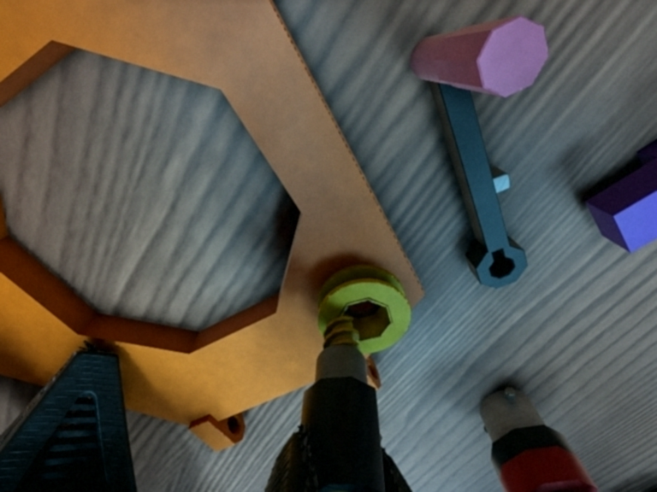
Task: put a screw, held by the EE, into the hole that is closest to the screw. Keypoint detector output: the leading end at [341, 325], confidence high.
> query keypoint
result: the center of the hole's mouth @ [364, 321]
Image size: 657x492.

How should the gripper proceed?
Tilt the screw's rear end 4.2° to the right and 5.5° nearer to the camera, pivoting on its leading end. Move the screw 8.4 mm to the right. Then push it straight in.

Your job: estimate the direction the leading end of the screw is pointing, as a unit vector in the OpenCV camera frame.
[0.03, -0.57, 0.82]

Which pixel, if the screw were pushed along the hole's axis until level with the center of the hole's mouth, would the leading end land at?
[341, 320]

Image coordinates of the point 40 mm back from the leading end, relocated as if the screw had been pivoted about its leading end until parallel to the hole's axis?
[350, 432]

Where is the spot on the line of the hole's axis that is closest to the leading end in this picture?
[365, 325]
